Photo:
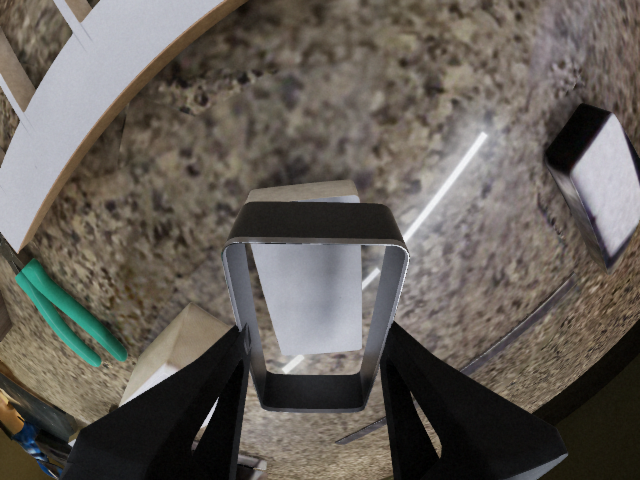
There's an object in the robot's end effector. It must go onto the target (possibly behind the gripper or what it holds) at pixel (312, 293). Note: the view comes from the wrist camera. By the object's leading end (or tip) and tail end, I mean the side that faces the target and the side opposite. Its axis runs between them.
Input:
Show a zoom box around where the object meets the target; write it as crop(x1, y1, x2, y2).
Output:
crop(140, 120, 500, 480)
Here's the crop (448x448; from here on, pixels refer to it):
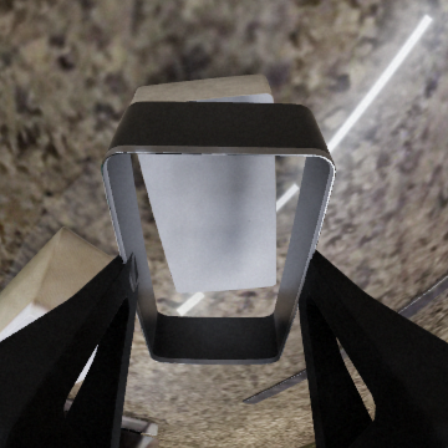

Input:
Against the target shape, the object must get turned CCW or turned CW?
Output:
CCW

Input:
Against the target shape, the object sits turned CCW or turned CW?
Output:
CW

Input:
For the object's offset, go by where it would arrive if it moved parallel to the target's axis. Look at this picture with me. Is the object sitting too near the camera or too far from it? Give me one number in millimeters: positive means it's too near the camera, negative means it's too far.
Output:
+9 mm

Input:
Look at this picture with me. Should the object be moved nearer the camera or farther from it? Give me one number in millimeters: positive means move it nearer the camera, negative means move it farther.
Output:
-9 mm

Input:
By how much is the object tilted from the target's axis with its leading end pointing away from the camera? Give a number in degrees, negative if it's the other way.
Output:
-2

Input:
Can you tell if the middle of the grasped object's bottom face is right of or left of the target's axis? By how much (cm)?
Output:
Right, 0.1 cm

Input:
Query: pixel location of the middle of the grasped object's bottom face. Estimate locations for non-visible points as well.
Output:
(216, 240)

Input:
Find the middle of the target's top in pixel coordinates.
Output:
(214, 215)

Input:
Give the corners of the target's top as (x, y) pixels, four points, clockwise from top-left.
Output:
(124, 106), (275, 91), (276, 286), (175, 293)

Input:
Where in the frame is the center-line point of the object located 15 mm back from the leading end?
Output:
(216, 275)

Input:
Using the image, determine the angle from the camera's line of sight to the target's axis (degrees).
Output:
42 degrees

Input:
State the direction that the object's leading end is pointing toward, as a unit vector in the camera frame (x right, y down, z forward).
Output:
[-0.01, -0.55, 0.83]

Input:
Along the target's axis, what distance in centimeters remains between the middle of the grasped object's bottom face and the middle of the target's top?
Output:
2.2 cm

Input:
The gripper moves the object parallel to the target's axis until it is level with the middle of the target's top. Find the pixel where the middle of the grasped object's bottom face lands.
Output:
(216, 198)

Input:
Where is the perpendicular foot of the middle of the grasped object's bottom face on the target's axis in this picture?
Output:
(215, 257)
